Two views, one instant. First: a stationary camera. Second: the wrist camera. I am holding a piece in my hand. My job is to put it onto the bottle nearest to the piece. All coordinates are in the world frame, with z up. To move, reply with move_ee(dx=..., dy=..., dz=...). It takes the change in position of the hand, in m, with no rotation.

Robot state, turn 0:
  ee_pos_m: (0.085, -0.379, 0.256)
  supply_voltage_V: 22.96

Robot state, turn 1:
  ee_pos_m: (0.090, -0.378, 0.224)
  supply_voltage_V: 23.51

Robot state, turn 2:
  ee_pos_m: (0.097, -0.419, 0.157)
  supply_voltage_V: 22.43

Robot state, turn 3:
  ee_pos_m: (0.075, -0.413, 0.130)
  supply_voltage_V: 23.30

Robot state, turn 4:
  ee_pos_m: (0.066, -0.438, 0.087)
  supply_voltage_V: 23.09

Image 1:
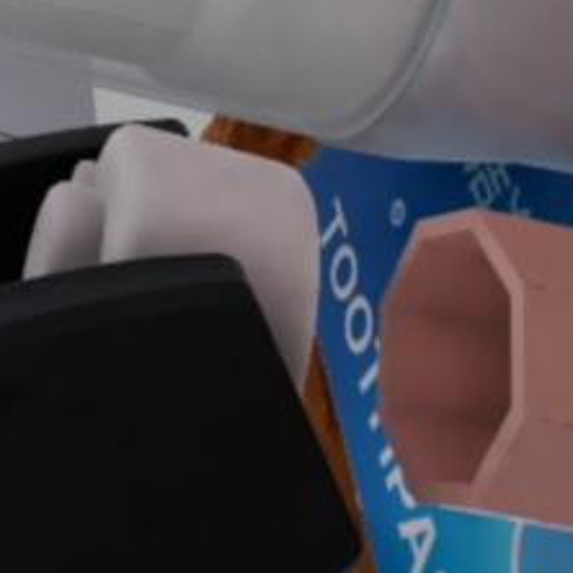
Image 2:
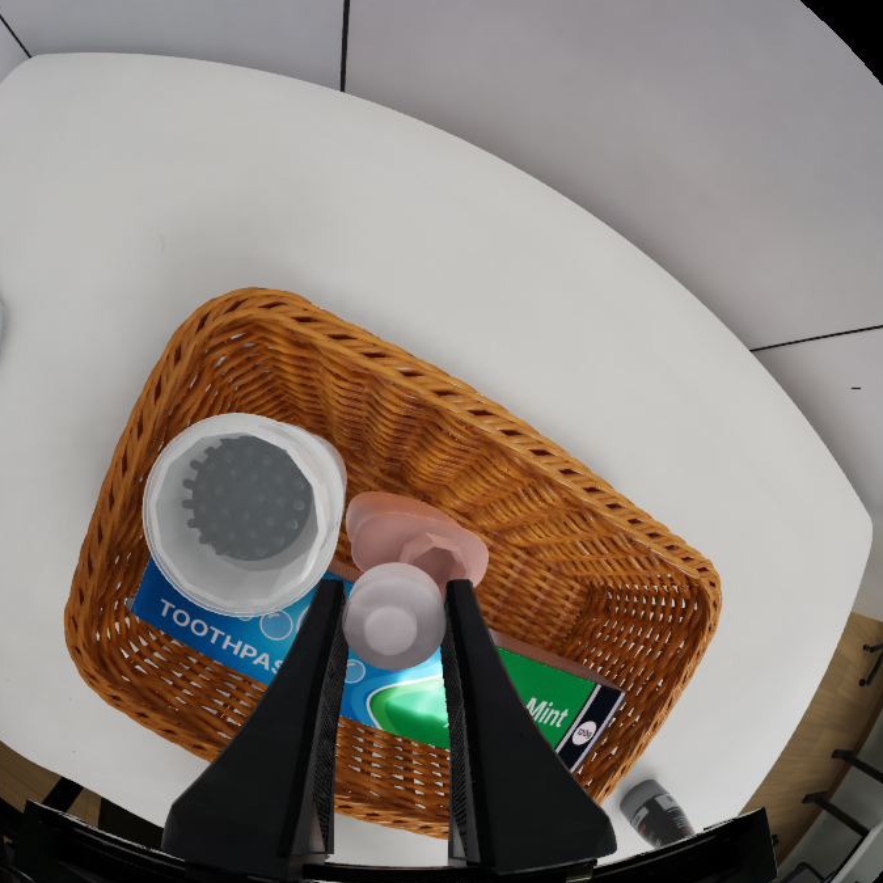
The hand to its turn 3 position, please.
move_ee(dx=0.009, dy=0.025, dz=0.043)
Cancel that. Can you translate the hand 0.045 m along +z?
move_ee(dx=0.000, dy=0.000, dz=0.045)
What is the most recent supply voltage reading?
23.09 V
